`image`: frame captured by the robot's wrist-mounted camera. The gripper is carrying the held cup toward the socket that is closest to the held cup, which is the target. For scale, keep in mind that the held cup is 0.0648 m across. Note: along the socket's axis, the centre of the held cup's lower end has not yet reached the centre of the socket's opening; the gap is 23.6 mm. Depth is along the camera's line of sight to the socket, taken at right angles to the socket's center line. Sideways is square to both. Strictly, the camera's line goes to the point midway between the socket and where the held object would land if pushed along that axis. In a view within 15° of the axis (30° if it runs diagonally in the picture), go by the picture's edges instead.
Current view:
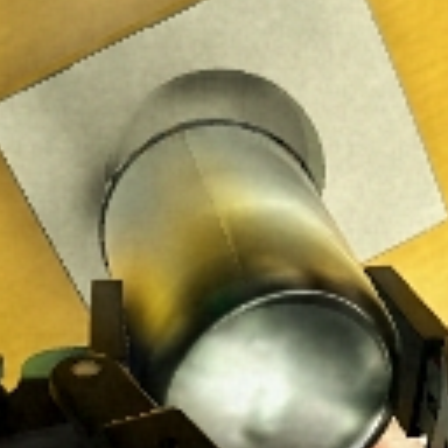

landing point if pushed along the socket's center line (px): (201, 205)
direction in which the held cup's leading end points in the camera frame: [0.00, -0.29, 0.96]
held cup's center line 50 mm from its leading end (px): (242, 304)
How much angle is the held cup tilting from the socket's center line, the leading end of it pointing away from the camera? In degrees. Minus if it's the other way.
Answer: -1
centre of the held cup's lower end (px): (212, 228)
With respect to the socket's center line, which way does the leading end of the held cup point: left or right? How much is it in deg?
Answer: right, 1°
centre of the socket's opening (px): (217, 180)
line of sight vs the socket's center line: 17°
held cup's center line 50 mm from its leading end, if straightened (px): (243, 298)
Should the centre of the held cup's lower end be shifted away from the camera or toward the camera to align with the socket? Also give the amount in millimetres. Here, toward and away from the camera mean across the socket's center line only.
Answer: toward, 4.9 mm
